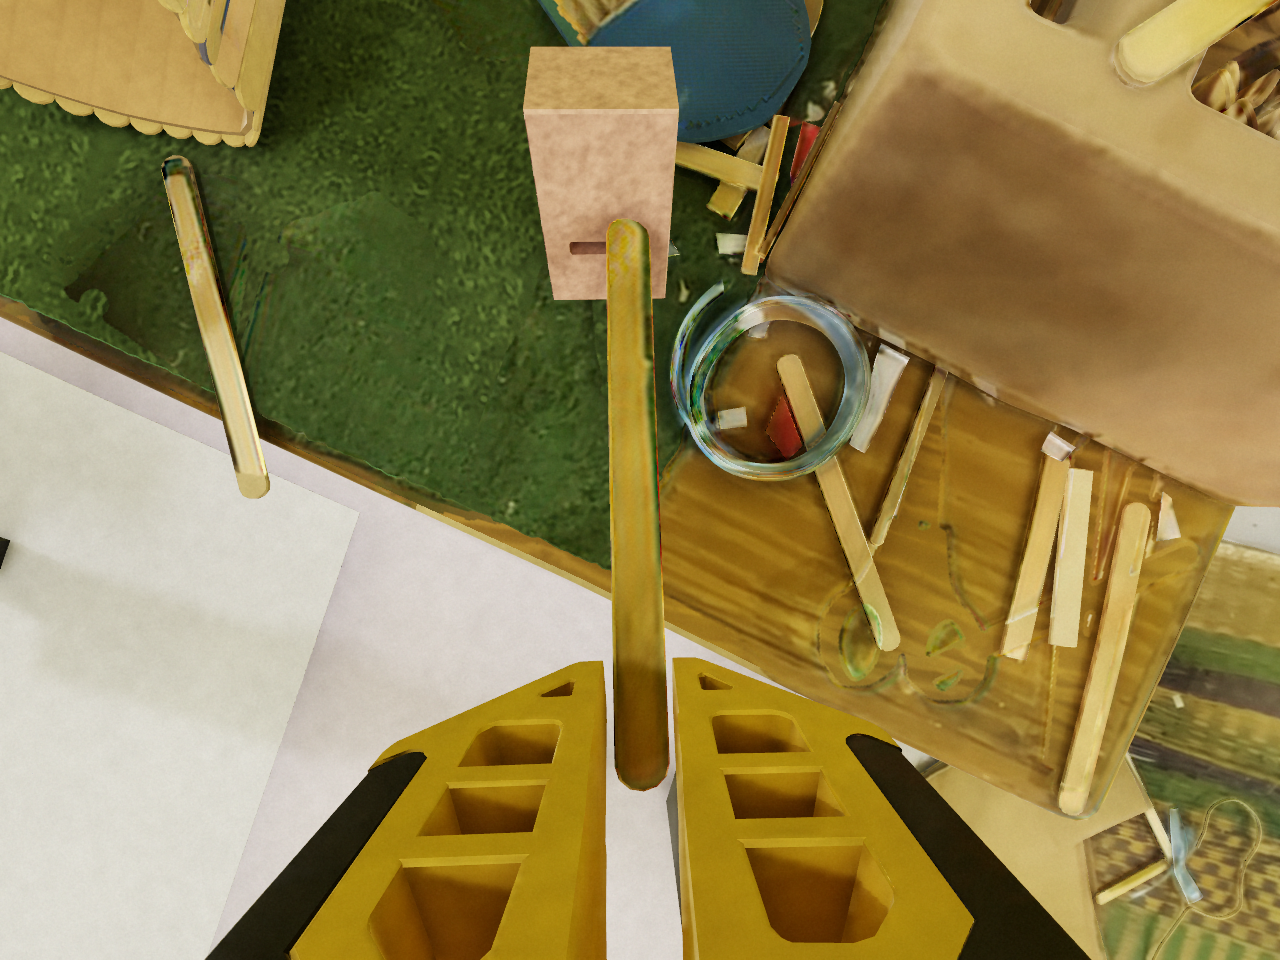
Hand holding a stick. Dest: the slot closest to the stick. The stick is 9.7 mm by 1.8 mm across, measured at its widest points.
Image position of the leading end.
(627, 220)
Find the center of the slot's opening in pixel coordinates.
(593, 248)
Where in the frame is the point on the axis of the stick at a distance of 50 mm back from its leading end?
(633, 436)
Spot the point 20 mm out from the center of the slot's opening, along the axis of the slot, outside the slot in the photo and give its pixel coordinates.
(593, 308)
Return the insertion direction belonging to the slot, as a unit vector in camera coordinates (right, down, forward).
[-0.04, -0.88, 0.48]
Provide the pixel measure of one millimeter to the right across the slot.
4.2
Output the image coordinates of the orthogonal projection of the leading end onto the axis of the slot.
(593, 255)
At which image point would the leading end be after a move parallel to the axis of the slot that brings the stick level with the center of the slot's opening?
(627, 212)
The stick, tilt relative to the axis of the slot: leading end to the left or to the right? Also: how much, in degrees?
0 degrees
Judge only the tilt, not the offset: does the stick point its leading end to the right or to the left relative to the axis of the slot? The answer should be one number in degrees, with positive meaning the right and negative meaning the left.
0
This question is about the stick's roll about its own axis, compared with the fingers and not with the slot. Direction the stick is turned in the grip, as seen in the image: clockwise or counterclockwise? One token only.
clockwise
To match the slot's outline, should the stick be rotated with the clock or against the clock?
against
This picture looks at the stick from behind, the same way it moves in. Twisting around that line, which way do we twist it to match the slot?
Counterclockwise.
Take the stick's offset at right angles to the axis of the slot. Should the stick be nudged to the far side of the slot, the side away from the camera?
Yes
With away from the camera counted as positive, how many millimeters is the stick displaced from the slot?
-9.3 mm
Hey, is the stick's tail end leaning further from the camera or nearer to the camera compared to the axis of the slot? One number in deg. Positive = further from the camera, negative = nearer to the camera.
16
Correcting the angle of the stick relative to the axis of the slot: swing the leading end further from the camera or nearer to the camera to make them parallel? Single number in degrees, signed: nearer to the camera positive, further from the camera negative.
-16
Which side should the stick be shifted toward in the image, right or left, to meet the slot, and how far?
Left, 7.9 mm
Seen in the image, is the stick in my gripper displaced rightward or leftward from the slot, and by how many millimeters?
Rightward, 7.9 mm
